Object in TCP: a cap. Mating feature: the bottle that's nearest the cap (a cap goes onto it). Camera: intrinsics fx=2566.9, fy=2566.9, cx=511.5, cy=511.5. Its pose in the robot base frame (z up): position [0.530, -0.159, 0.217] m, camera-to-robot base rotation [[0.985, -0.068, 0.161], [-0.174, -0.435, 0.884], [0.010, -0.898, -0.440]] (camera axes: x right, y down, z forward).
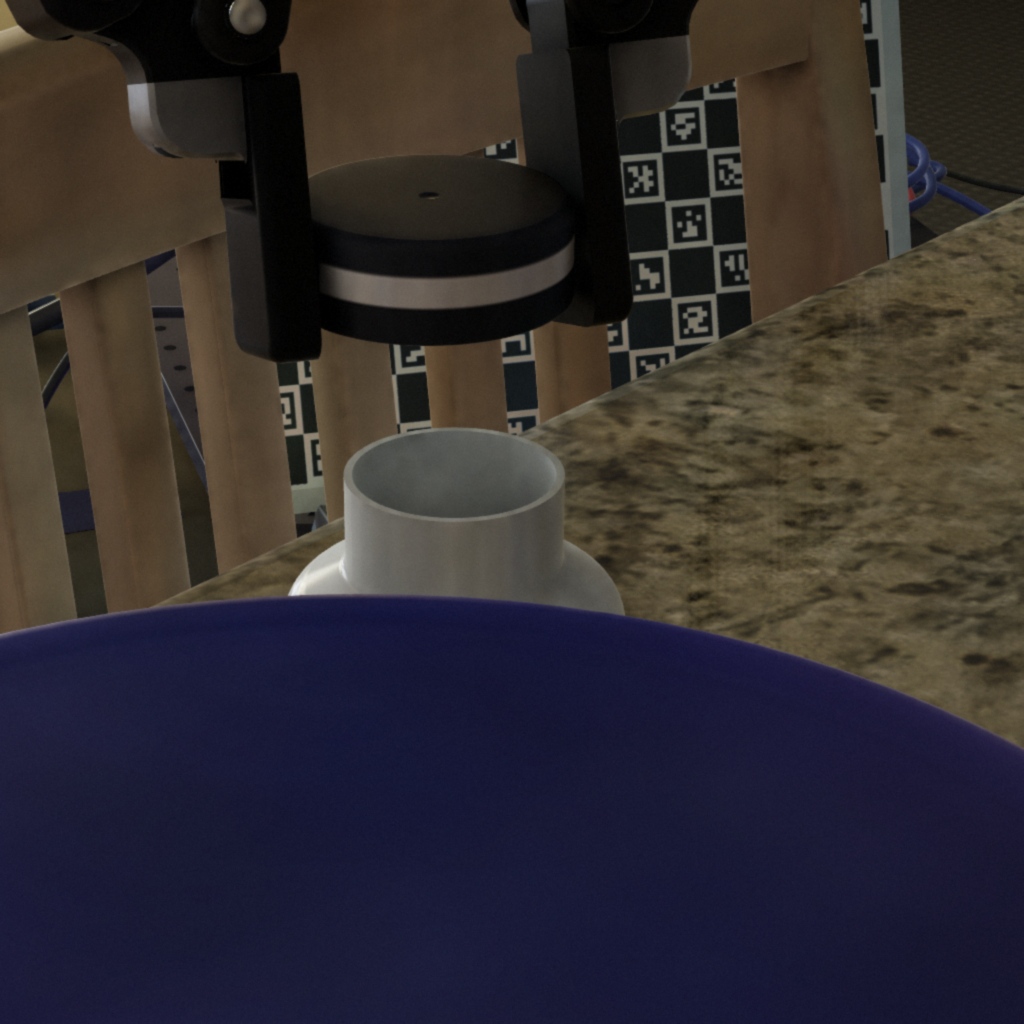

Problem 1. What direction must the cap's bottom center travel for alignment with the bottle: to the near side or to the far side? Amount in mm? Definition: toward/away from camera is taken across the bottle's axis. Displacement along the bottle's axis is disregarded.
1.0 mm to the near side
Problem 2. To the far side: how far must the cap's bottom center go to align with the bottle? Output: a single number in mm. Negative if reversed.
-1.0
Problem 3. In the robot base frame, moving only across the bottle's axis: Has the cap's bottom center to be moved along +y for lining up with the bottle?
no
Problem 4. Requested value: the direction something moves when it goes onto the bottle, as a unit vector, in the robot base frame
[0.00, 0.00, -1.00]
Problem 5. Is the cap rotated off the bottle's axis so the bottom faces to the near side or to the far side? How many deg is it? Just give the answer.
1° to the near side
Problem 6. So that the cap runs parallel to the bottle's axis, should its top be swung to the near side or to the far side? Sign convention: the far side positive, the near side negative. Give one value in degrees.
-1
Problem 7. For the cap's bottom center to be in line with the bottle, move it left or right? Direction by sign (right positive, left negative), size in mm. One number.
3.3
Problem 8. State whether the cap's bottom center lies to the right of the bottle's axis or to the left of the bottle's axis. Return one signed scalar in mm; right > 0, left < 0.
-3.3
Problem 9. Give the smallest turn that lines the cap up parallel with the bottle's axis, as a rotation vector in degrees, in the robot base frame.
[1, 0, 0]
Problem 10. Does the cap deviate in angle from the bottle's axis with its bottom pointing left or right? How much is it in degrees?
0°
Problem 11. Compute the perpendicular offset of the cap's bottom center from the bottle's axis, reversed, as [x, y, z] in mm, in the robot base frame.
[3.1, -1.5, 0.0]
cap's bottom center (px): (430, 294)
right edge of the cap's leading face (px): (573, 294)
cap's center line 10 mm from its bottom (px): (429, 226)
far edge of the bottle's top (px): (453, 427)
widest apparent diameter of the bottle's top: 219 px
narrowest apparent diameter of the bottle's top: 93 px
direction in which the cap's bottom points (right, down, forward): [-0.01, 0.90, 0.43]
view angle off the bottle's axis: 65°
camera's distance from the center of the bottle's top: 36.7 cm
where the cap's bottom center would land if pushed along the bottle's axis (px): (431, 469)
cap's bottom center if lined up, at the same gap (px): (454, 297)
